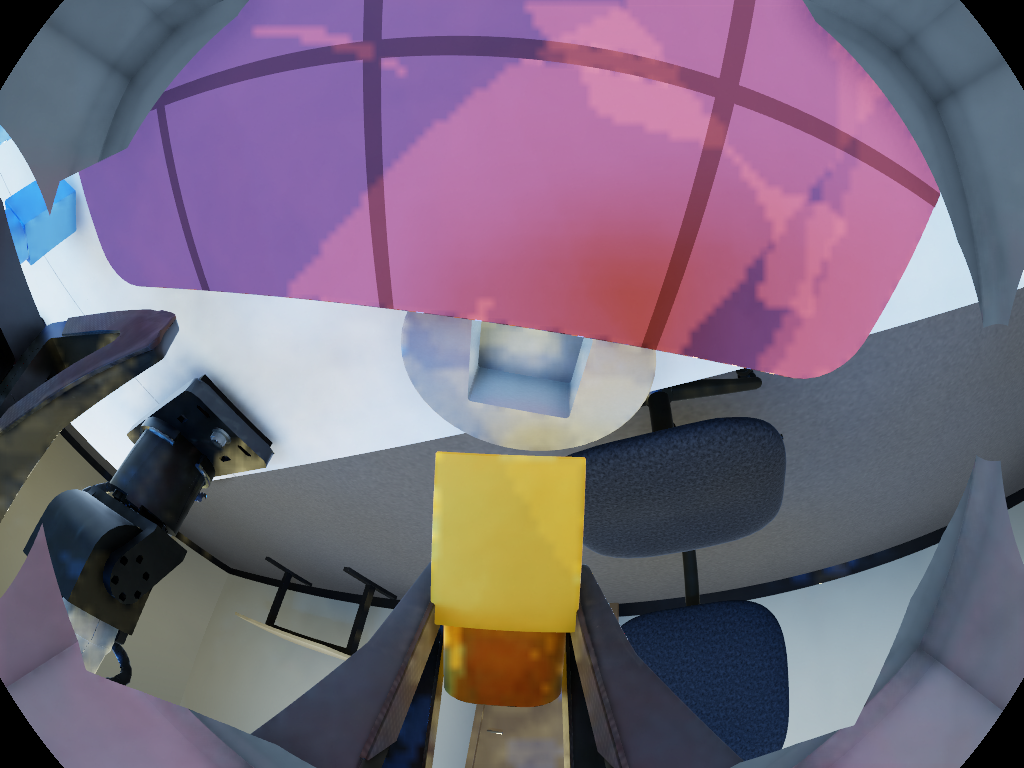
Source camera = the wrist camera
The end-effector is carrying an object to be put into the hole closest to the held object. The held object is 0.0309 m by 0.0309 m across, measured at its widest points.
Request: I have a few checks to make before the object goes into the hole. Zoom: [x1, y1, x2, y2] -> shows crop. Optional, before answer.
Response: [230, 178, 820, 768]
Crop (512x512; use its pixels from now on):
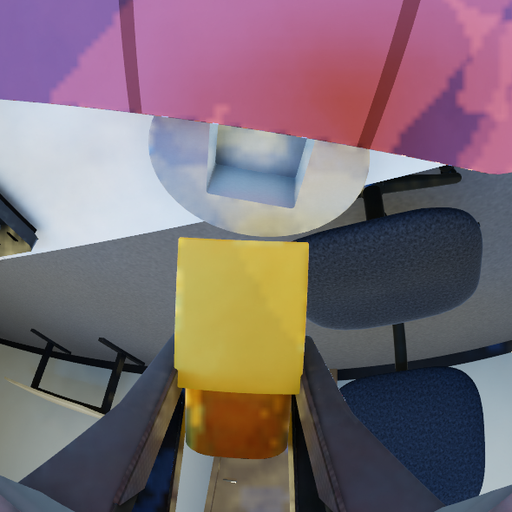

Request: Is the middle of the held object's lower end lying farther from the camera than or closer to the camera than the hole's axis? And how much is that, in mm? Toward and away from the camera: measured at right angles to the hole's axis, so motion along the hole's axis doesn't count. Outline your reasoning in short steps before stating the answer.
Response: Leading end at (245, 242), hole at (255, 168)
Gap along the axis ≈ 27.6 mm
Pushed straight in, it lands at (257, 174)
Its miss has a component of 5.0 px farther from the camera
Scale that way ≈ 2.26 px/mm
Offset = 5.0 / 2.26 = 2.2 mm
=> farther, 2.2 mm

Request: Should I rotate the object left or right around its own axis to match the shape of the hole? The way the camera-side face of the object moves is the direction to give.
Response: right

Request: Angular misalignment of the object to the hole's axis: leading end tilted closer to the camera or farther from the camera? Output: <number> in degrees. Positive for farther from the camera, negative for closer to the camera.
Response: -34

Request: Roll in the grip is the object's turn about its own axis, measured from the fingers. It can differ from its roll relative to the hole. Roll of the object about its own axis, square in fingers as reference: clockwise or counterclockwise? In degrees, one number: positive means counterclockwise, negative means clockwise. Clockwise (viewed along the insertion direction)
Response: 2

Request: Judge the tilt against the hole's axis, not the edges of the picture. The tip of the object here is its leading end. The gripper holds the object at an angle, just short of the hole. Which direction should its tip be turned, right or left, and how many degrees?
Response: Right, 8 degrees
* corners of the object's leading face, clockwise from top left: (177, 236), (309, 242), (296, 244), (199, 241)
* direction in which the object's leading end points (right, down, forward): [0.04, -0.98, 0.20]
